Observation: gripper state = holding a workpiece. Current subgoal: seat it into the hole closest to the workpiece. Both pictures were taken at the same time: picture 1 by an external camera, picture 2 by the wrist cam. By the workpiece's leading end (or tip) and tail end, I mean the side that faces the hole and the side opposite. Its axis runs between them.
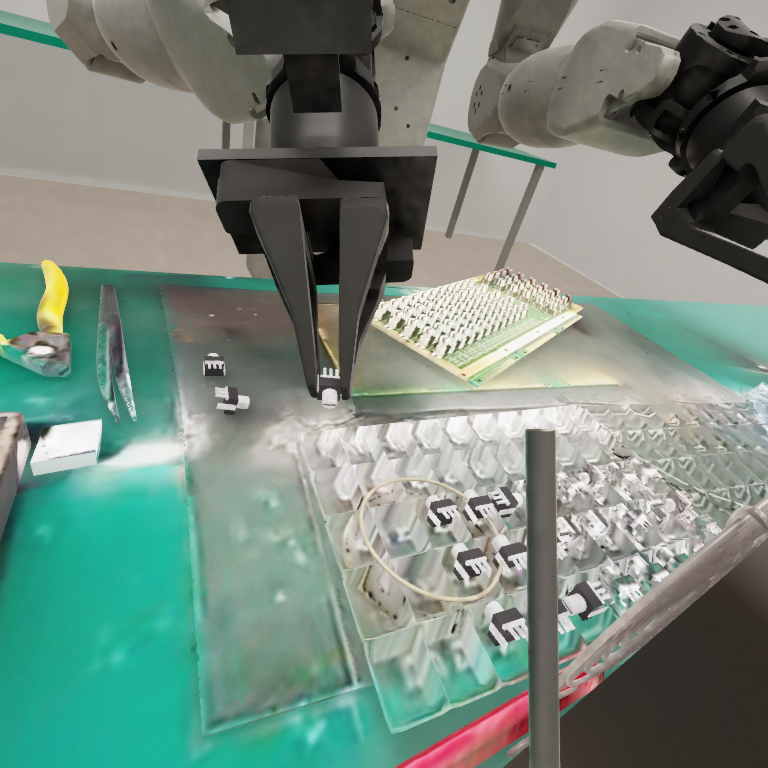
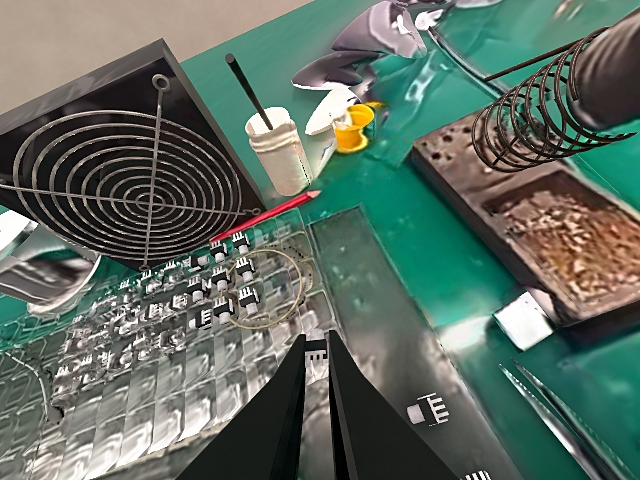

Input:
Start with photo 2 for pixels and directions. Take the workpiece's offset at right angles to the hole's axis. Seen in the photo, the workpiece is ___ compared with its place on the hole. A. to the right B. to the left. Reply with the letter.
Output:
A
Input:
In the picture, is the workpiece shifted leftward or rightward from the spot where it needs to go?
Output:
It's shifted rightward.
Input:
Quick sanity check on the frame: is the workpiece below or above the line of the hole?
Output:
Below
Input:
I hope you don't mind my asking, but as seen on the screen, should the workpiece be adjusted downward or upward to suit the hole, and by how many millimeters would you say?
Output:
Upward, 6.0 mm
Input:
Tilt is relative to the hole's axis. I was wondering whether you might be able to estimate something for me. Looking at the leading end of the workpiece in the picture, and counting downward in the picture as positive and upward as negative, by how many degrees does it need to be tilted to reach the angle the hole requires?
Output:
-13°
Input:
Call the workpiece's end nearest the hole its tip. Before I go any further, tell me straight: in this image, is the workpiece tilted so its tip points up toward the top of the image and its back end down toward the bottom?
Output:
No
